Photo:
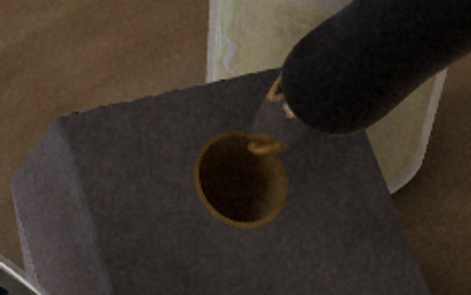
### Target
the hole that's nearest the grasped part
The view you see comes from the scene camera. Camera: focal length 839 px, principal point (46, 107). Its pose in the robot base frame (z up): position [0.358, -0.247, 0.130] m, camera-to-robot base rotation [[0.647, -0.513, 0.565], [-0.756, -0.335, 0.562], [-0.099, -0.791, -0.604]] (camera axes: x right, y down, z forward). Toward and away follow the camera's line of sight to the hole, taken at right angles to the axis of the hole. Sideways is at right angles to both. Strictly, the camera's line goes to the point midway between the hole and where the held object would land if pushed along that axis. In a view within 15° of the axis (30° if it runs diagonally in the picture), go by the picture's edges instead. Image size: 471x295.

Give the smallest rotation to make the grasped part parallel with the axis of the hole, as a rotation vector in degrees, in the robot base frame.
[3, -2, 0]
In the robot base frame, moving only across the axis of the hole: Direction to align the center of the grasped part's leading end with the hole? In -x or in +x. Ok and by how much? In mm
1 mm -x
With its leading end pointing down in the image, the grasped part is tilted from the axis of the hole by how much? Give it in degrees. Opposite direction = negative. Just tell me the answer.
+3
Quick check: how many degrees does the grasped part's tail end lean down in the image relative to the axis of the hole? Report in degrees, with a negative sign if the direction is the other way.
-3
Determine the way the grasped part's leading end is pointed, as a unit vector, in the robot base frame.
[0.20, 0.53, -0.82]
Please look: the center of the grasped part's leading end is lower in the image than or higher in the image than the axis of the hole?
higher
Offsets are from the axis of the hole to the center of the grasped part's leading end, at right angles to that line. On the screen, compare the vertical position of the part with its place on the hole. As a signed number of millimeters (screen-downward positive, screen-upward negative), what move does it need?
+3 mm
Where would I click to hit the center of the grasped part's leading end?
(255, 145)
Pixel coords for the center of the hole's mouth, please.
(240, 178)
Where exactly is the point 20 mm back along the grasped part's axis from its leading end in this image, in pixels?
(332, 84)
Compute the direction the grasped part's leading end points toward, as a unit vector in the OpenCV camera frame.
[-0.19, 0.37, 0.91]
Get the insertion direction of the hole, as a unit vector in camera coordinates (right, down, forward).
[-0.21, 0.31, 0.93]
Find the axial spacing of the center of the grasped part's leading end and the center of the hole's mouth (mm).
8
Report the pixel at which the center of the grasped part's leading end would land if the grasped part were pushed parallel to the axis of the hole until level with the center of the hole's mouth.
(230, 161)
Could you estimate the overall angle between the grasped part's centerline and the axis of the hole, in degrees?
4
